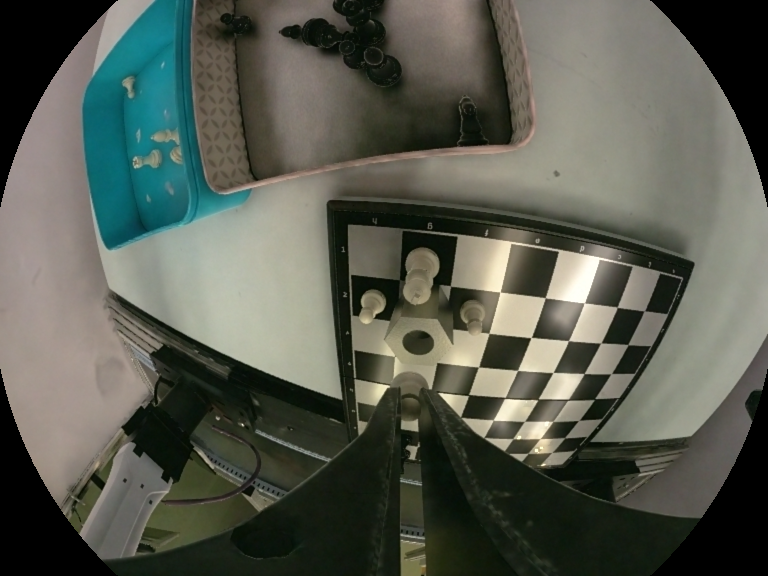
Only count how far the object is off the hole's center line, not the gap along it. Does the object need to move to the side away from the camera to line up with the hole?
Yes
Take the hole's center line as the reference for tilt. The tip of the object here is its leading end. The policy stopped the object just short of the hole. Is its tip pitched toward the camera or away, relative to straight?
Its tip is pitched away from the camera.
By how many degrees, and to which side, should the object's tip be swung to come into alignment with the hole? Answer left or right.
4 degrees, right
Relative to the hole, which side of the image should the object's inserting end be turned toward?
Right
